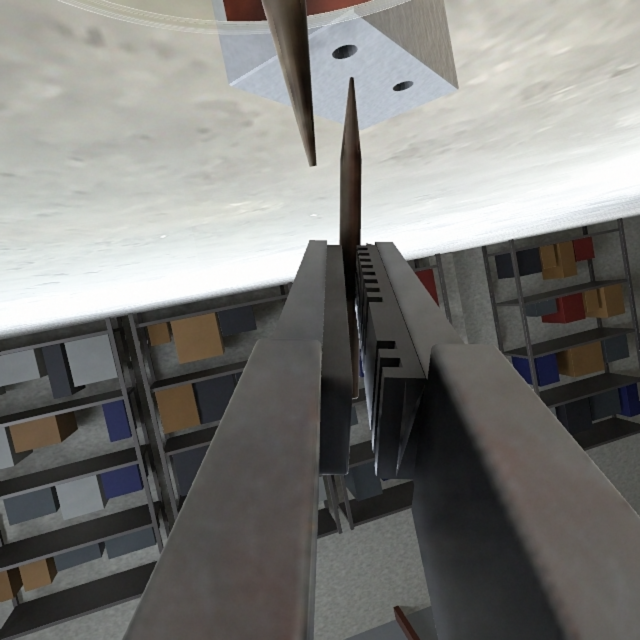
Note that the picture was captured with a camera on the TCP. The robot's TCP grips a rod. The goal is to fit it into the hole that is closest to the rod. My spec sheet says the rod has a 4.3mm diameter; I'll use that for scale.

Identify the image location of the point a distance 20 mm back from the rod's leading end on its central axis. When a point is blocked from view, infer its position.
(350, 179)
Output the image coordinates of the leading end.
(351, 77)
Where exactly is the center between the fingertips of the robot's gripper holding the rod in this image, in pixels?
(350, 271)
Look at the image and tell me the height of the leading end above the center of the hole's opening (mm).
7
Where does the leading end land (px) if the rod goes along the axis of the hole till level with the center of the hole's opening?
(345, 43)
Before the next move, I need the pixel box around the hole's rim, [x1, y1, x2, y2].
[332, 44, 357, 59]
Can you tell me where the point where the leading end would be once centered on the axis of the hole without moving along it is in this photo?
(351, 85)
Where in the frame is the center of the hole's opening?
(344, 52)
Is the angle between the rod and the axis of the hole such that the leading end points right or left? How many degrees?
11.5° right
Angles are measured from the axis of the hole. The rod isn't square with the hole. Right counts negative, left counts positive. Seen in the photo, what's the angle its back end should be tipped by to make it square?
-11.5°
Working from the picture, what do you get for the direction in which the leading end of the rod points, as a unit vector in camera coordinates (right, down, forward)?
[0.01, -1.00, -0.07]
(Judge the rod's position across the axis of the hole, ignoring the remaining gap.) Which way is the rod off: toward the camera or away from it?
Toward the camera, 3 mm.
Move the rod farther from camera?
Yes
